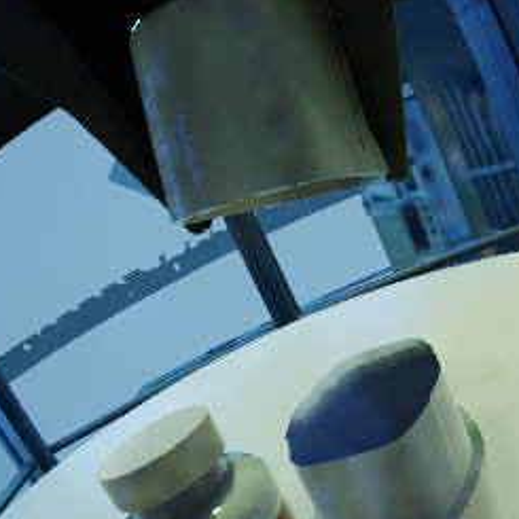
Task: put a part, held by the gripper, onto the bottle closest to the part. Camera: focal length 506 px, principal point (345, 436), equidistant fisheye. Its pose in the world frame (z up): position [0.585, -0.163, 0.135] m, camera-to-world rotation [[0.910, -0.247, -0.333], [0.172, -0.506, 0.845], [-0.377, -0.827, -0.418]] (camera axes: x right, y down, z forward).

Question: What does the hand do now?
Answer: Tilt the part's rear end 9.6° left, pivoting on its leading end. Move the part 0.18 cm left and 0.27 cm toward the camera. Then guide it straight on.

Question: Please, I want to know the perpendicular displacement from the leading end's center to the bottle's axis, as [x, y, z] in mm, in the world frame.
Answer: [-1.0, -3.1, 0.0]

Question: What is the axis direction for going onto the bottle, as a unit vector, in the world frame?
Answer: [0.00, 0.00, -1.00]

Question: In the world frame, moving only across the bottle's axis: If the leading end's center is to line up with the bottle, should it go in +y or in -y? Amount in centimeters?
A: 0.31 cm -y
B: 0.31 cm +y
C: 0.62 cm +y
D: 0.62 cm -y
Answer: A

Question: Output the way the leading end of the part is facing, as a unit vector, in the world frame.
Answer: [-0.16, -0.05, -0.99]

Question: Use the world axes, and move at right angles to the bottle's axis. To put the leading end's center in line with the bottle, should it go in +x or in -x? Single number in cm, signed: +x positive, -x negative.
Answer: -0.10
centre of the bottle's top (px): (364, 389)
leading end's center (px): (294, 195)
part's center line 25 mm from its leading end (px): (256, 46)
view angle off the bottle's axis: 69.2°
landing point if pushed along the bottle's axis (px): (372, 380)
